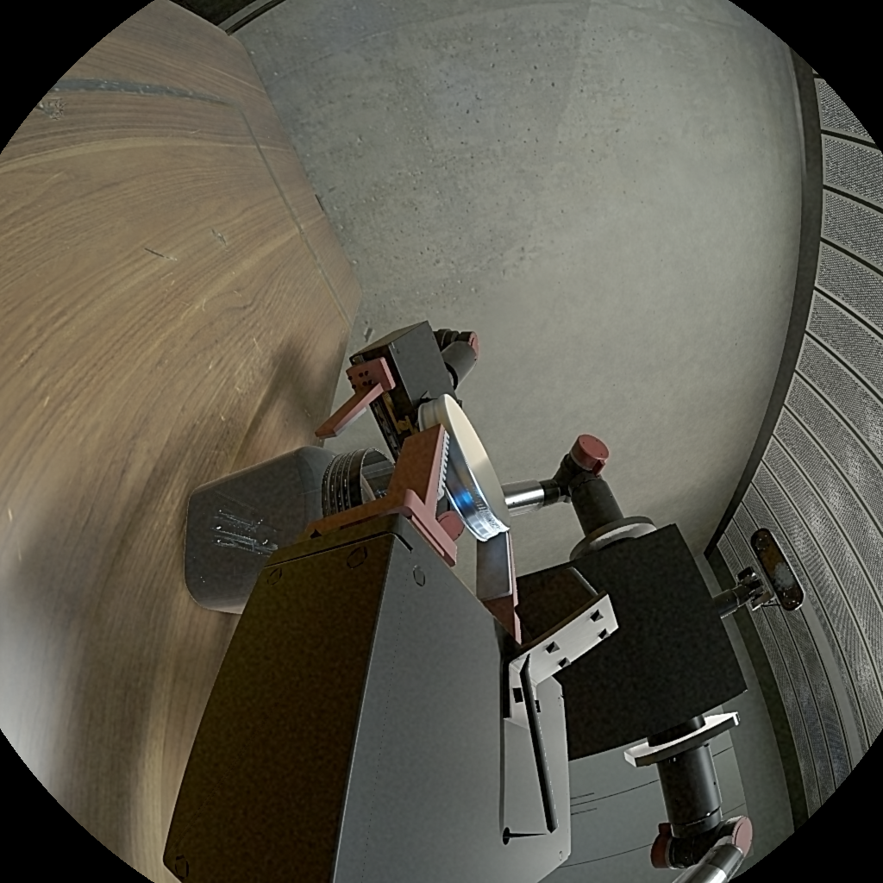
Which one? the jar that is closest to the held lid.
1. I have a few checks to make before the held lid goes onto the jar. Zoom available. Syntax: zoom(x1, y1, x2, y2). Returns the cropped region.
zoom(280, 340, 570, 630)
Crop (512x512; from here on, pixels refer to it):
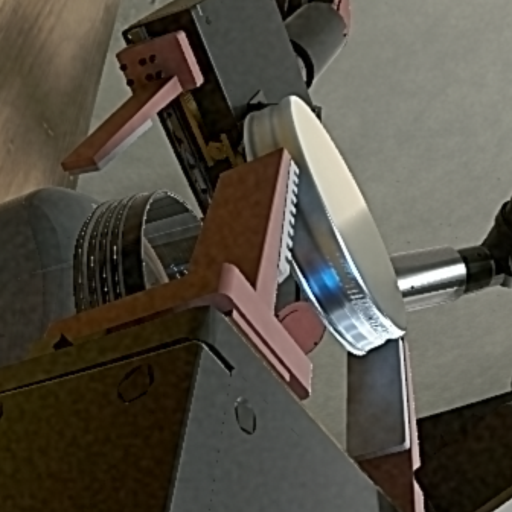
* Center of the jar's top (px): [199, 304]
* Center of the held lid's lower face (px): [309, 234]
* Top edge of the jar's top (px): [166, 187]
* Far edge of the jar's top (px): [232, 292]
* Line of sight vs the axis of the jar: 71°
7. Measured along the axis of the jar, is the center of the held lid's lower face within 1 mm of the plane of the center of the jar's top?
No
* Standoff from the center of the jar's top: 37.9 mm
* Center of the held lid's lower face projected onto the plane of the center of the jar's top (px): [199, 267]
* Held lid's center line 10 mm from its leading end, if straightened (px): [339, 225]
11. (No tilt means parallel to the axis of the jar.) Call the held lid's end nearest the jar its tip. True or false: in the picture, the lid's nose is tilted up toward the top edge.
False
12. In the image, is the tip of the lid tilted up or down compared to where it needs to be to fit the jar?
down
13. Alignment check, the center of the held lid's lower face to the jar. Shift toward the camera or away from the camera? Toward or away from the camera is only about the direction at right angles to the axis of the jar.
Toward
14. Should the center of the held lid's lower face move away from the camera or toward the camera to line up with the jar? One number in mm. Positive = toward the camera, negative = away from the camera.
9.8
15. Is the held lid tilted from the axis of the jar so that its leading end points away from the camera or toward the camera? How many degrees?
Away, 5°
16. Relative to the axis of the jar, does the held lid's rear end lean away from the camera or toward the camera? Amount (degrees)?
Toward, 5°
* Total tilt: 9°
